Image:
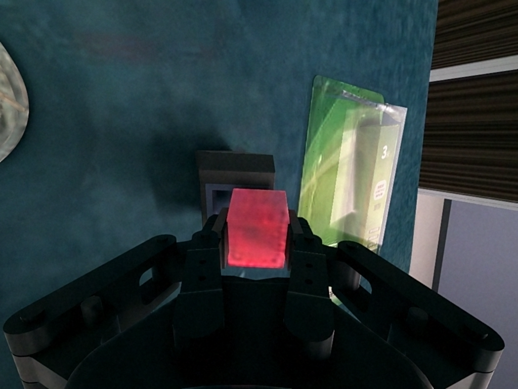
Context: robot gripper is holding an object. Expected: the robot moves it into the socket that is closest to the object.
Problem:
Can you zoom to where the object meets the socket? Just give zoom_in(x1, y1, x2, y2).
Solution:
zoom_in(170, 120, 320, 270)
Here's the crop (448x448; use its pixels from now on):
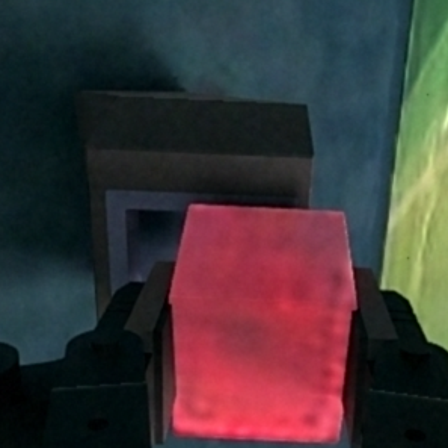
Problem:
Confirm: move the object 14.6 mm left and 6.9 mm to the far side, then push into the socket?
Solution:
Not yet. Tilt the object's back end 6 degrees to the near side, pivoting on its leading end. Then make that move, and slide it straight in.
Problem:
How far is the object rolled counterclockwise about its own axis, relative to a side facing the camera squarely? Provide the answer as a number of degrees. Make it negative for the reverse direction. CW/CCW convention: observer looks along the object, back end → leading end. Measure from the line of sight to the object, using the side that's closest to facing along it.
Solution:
-1
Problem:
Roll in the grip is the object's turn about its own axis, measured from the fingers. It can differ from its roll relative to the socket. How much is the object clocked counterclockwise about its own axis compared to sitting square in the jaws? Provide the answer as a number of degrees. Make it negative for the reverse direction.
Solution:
-1
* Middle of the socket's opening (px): (201, 281)
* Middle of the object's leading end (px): (263, 273)
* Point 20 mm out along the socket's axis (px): (193, 328)
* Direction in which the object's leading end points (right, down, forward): [0.02, -0.52, 0.85]
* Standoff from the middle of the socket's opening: 5.3 mm
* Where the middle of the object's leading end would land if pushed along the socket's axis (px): (263, 263)
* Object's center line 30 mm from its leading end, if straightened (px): (261, 349)
